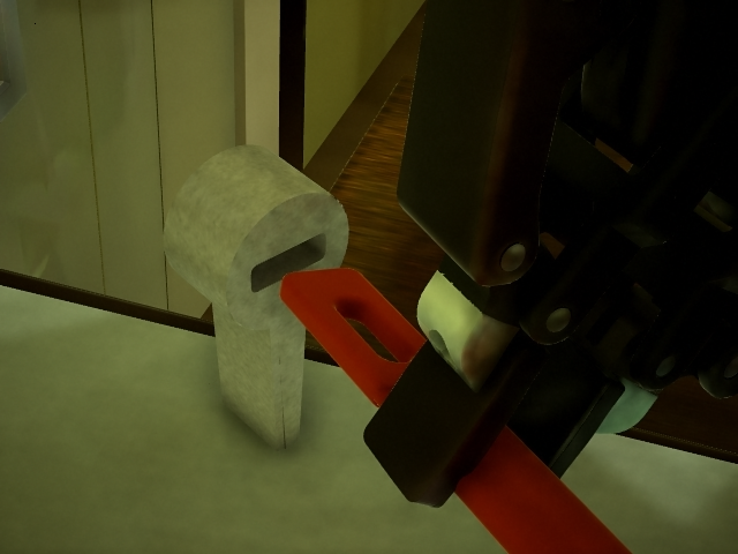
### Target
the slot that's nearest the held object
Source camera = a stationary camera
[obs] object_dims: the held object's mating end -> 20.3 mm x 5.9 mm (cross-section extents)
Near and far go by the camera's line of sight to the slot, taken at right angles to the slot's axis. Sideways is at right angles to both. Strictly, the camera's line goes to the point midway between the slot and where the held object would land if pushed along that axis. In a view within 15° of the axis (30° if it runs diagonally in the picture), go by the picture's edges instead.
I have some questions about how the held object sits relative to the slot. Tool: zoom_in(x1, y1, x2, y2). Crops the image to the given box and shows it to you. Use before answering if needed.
zoom_in(130, 90, 470, 430)
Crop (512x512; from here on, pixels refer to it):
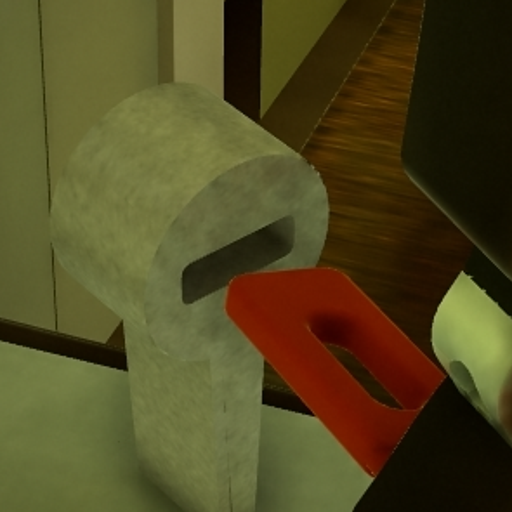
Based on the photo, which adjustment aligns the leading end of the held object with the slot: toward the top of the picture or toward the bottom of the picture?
down
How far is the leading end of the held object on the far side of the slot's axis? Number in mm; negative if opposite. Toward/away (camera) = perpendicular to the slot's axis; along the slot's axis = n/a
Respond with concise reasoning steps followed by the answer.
Leading end at (276, 283), slot at (238, 259)
Gap along the axis ≈ 13.8 mm
Pushed straight in, it lands at (219, 239)
Its miss has a component of 27.6 px to the near side
Scale that way ≈ 3.99 px/mm
Offset = 27.6 / 3.99 = 6.9 mm
Answer: -6.9
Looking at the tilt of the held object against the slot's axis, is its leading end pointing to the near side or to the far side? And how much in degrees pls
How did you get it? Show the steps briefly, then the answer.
If it were straight, the held object would be seen about 53° from end-on
It's seen about 41° from end-on
Its tail end leans 53 - 41 = 12° to the near side, so its leading end points to the far side
Answer: far side, 12°
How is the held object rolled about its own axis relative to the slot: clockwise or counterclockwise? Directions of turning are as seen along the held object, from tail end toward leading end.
clockwise
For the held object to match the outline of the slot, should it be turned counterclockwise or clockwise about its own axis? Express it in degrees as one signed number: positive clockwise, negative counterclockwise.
-14
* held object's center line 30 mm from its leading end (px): (373, 386)
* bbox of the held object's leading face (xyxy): [219, 261, 332, 306]
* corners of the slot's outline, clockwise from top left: (181, 267), (294, 211), (294, 251), (182, 308)
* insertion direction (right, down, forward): [-0.65, -0.49, 0.57]
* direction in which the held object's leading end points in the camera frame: [-0.48, -0.48, 0.74]
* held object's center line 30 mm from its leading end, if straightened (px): (409, 387)
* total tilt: 14°
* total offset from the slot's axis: 6.9 mm
